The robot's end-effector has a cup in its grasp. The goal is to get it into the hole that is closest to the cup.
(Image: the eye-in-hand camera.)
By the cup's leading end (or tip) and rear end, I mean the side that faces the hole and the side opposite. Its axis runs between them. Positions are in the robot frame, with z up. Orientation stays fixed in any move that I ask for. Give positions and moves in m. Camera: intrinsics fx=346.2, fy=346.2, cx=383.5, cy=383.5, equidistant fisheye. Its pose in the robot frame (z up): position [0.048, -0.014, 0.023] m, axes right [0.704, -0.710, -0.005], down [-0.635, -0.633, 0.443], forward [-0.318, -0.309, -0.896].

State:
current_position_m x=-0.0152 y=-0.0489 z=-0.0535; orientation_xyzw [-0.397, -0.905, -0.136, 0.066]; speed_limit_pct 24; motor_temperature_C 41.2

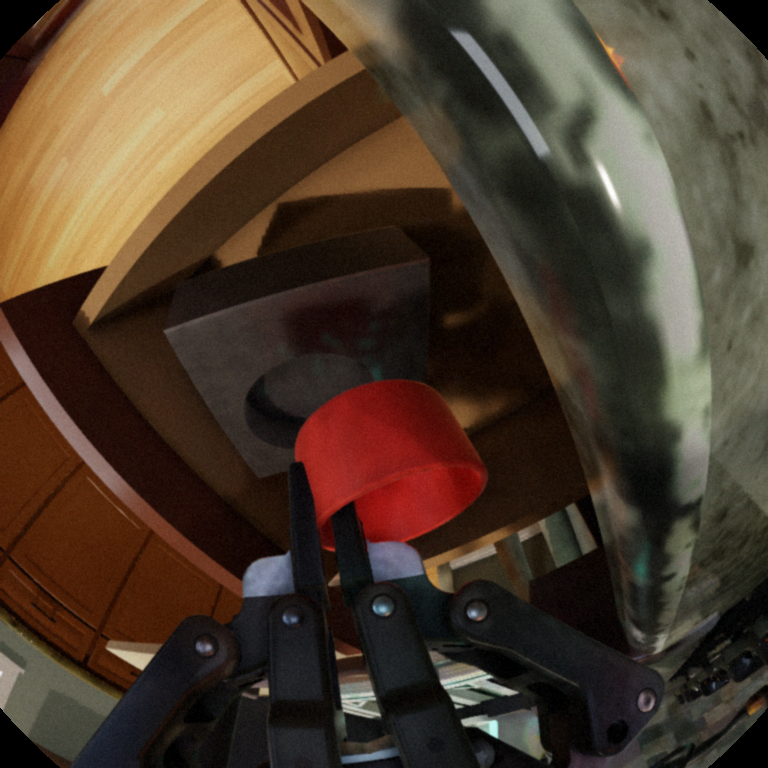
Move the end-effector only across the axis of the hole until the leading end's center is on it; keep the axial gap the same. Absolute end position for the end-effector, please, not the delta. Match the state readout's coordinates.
x=-0.0383 y=-0.0500 z=-0.0540
